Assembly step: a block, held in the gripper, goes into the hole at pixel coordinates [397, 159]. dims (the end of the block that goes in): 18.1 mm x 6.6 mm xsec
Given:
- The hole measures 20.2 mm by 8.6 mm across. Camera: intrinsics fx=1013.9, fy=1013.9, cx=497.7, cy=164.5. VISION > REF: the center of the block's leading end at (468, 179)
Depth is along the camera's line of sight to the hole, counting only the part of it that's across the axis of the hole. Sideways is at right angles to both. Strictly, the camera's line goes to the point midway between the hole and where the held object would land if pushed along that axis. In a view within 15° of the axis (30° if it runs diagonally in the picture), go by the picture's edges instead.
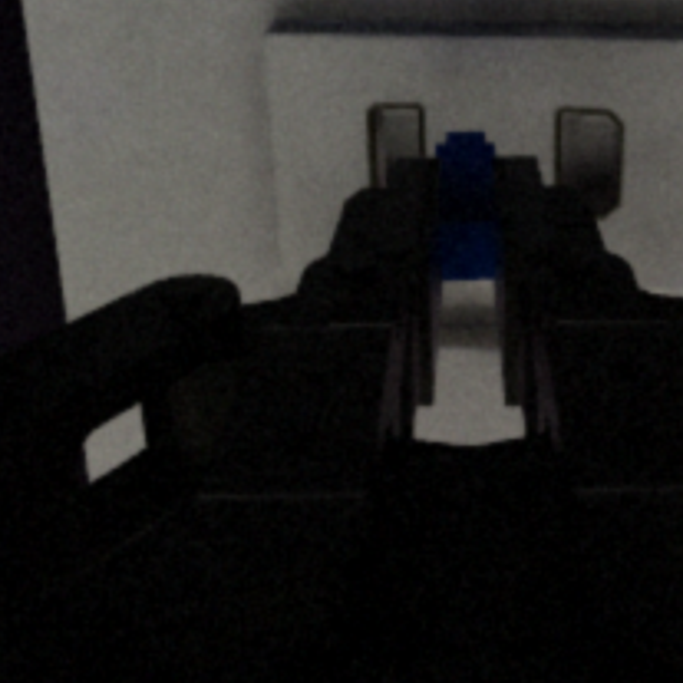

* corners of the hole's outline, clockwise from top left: (373, 108), (418, 109), (421, 208), (377, 207)
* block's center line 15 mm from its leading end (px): (470, 218)
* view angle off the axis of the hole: 20°
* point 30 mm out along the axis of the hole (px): (370, 215)
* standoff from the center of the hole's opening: 24 mm
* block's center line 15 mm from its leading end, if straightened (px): (460, 211)
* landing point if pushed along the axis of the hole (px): (479, 138)
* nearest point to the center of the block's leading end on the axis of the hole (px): (376, 202)

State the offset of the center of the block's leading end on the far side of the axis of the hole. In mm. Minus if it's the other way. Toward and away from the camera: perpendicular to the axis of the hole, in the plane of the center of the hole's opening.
-10

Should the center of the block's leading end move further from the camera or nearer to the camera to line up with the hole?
further

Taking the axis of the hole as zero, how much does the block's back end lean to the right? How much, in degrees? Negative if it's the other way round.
+7

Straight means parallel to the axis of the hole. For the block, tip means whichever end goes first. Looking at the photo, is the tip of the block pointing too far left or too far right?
It's pointing too far left.

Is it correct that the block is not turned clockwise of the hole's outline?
Yes

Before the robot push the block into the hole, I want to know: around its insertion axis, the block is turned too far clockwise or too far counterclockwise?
Too far counterclockwise

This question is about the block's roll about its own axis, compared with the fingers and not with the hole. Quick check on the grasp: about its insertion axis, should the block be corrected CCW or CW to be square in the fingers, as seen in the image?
CW

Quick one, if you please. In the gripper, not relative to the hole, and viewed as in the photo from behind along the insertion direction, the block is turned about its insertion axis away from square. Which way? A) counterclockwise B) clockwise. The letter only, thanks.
A
